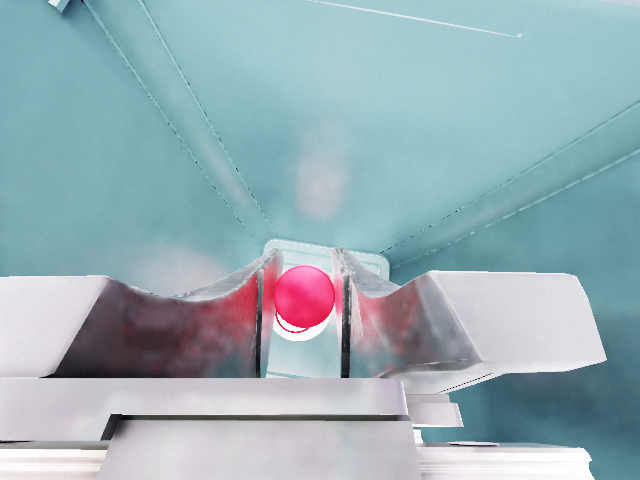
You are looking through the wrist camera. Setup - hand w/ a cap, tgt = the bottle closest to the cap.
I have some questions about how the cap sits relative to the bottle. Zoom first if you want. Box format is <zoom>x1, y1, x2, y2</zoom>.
<zoom>230, 200, 360, 330</zoom>
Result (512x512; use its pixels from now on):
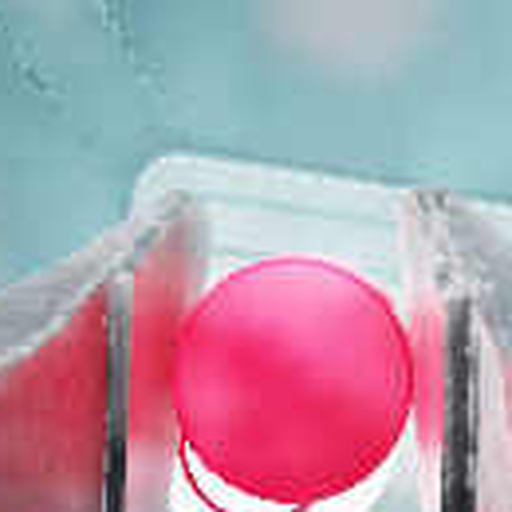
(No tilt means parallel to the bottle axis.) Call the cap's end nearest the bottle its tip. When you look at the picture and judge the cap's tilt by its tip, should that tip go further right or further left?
The tip should go further left.
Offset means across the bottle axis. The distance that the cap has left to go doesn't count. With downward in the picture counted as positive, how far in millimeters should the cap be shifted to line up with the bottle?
+12 mm
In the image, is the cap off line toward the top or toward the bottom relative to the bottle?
Toward the top
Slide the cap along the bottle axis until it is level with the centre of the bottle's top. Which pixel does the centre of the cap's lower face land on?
(301, 366)
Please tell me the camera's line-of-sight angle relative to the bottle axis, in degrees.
5
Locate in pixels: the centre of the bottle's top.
(258, 441)
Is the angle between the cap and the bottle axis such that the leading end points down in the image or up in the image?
Up
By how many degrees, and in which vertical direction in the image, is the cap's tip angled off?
8° up
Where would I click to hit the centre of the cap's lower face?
(300, 366)
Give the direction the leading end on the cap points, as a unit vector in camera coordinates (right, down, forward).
[0.03, 0.07, 1.00]
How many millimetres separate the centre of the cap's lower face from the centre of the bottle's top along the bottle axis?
Unclear from nearly end-on: roughly 23 to 41 mm. A side view would settle it.
